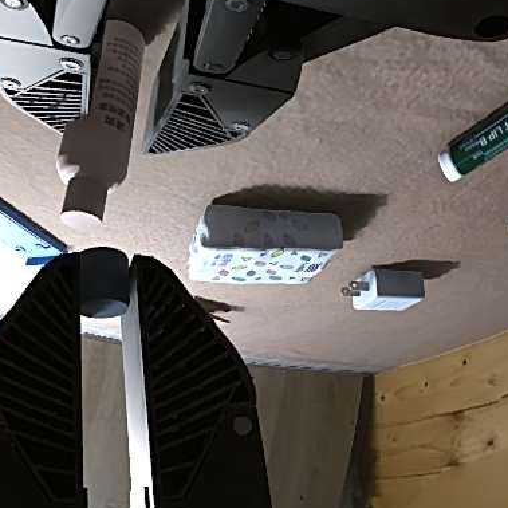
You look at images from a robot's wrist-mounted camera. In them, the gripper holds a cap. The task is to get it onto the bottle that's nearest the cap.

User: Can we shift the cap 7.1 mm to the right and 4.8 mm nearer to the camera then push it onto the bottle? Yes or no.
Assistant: No. That move goes the wrong way. Tilt the cap's tail end 9.9 deg to the left and 8.9 deg further from the camera, pivoting on its leading end. Move the cap 7.1 mm to the left and 4.8 mm nearer to the camera. Then slide it straight on.
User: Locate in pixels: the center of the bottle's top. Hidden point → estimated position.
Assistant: (80, 221)
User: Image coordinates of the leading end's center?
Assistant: (100, 259)
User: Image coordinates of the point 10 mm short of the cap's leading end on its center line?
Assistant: (101, 291)
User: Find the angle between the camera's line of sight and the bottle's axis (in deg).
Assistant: 64.9 deg
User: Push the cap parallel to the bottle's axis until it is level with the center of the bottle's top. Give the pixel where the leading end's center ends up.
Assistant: (105, 232)
